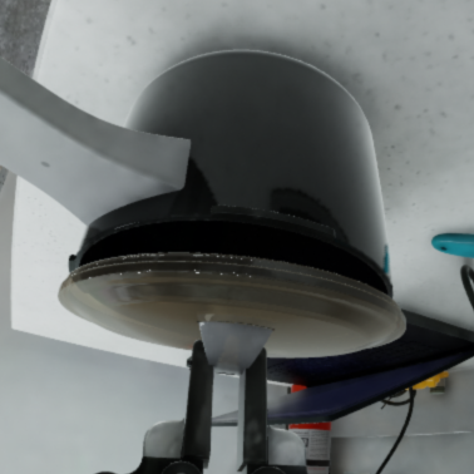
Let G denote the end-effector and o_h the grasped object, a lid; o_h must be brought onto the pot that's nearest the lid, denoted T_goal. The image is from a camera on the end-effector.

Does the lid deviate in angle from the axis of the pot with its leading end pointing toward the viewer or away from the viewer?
toward
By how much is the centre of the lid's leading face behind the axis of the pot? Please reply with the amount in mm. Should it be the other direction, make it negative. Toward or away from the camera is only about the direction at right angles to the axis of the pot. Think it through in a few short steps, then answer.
Leading end at (231, 313), pot at (231, 301)
Gap along the axis ≈ 7.2 mm
Pushed straight on, it lands at (233, 293)
Its miss has a component of 8.6 px toward the viewer
Scale that way ≈ 1.01 px/mm
Offset = 8.6 / 1.01 = 8.5 mm
Answer: -8.5
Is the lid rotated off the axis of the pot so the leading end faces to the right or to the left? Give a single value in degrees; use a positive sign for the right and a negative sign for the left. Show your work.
Leading end at (231, 313)
20 mm back along its center line: (226, 373)
If it were straight, that would be at (225, 372)
The difference has a component of 0.5 px to the right
At about 3.09 px/mm, that's 0.5 / 3.09 = 0.2 mm
Its rear end leans asin(0.2 / 20) = 1° that way, so its leading end points to the left
Answer: -1
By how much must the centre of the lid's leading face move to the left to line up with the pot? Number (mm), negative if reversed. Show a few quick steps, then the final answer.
Leading end at (231, 313), pot at (231, 301)
Gap along the axis ≈ 7.2 mm
Pushed straight on, it lands at (233, 293)
Its miss has a component of 1.2 px to the right
Scale that way ≈ 2.86 px/mm
Offset = 1.2 / 2.86 = 0.4 mm
Answer: 0.4
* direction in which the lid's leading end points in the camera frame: [0.08, -0.97, 0.23]
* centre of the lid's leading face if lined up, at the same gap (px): (229, 321)
